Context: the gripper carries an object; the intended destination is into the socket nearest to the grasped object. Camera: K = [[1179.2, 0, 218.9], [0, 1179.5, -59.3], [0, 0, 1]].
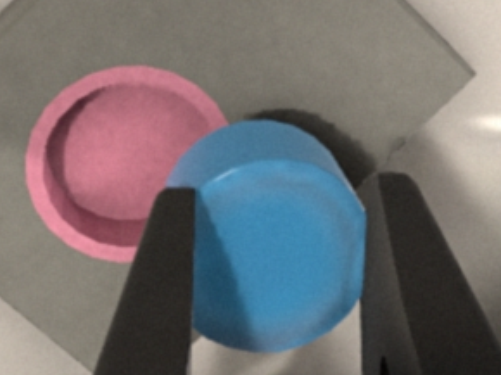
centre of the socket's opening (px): x=131, y=165
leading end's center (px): x=253, y=206
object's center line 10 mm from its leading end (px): x=268, y=252
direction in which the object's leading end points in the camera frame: [-0.11, -0.21, 0.97]
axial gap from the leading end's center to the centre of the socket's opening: 15.1 mm
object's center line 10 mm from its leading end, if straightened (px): x=266, y=253
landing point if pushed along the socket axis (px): x=236, y=148
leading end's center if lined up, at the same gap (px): x=135, y=226
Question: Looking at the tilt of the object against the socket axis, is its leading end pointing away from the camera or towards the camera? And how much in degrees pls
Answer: away, 0.5°
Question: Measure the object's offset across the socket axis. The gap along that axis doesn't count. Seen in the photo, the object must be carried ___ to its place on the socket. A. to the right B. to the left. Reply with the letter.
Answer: B
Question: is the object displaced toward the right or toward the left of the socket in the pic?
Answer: toward the right
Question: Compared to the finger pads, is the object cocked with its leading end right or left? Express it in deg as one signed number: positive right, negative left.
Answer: -5.8
